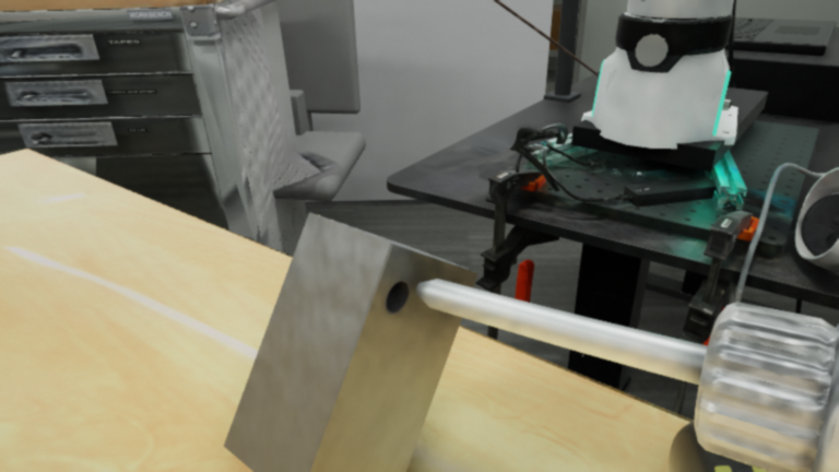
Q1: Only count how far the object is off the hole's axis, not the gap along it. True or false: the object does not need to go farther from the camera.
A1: True

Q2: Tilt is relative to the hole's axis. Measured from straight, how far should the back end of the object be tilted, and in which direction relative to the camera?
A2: 2°, away from the camera

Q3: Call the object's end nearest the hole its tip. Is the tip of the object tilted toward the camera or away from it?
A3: away

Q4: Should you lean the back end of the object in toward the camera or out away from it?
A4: away

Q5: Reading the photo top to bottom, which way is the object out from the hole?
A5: Toward the top

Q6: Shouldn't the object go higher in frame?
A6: No

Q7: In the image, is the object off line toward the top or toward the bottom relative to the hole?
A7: Toward the top

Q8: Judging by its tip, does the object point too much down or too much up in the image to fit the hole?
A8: down
